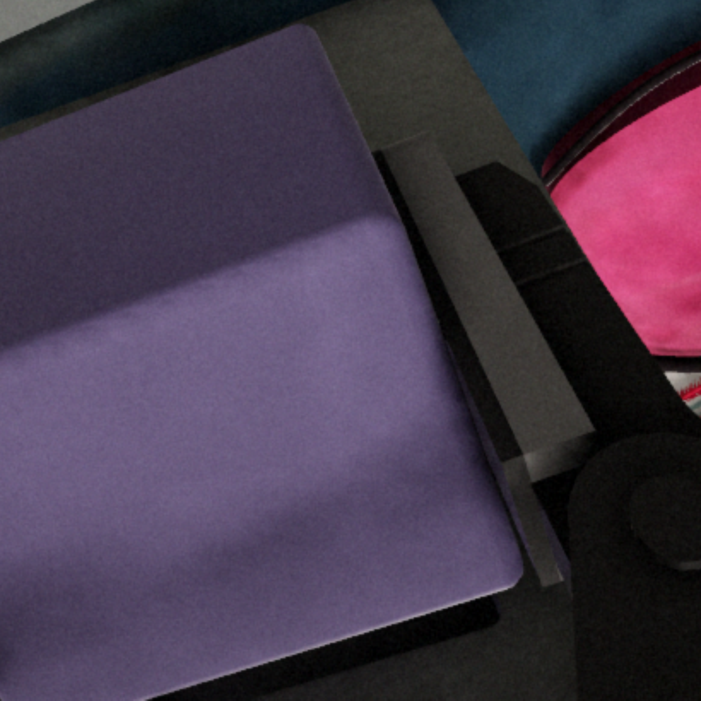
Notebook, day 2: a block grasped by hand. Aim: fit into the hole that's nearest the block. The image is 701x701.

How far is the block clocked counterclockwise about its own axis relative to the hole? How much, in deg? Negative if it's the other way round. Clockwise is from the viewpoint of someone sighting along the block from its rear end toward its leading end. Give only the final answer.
-1
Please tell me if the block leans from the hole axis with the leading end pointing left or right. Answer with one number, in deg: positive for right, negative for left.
6
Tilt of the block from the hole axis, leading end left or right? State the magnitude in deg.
6° right
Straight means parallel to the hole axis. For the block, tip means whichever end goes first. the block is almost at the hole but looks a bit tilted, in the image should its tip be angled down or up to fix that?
its tip should be angled up.
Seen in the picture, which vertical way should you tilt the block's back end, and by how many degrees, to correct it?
Down, 20°
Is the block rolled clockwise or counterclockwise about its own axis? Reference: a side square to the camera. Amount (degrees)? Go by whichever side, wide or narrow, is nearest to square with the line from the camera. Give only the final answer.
19° clockwise
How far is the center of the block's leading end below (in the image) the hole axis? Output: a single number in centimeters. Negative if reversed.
0.44
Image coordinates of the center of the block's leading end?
(254,482)
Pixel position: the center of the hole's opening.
(245,492)
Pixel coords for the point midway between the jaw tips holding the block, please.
(166,316)
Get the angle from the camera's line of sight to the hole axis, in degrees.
24
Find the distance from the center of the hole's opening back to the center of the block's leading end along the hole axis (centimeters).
1.63
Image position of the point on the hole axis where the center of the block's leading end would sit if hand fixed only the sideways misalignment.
(210,451)
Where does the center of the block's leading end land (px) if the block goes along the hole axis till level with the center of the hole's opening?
(285,521)
